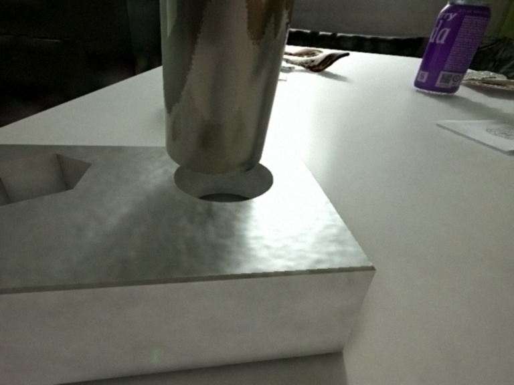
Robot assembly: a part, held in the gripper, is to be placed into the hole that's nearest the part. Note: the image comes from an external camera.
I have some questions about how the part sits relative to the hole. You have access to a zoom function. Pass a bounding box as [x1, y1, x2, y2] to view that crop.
[50, 0, 350, 300]
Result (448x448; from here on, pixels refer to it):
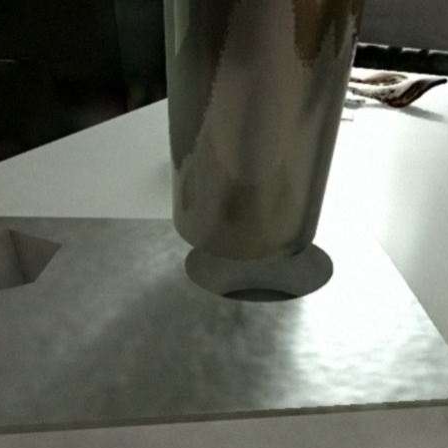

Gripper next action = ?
Swing the part's top 4 degrees left and 9 degrees farther from the camera, pivoting on its bottom. Move the part 3 mm right and 5 mm closer to the camera. Then slide it straight in.
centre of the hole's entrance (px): (260, 261)
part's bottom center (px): (246, 221)
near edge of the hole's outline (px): (261, 302)
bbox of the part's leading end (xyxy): [172, 187, 315, 265]
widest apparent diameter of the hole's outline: 149 px
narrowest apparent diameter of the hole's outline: 71 px
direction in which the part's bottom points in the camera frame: [-0.17, 0.75, 0.63]
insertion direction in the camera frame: [-0.08, 0.85, 0.52]
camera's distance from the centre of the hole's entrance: 9.8 cm
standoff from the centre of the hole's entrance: 8 mm
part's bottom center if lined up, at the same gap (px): (261, 231)
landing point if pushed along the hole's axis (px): (246, 251)
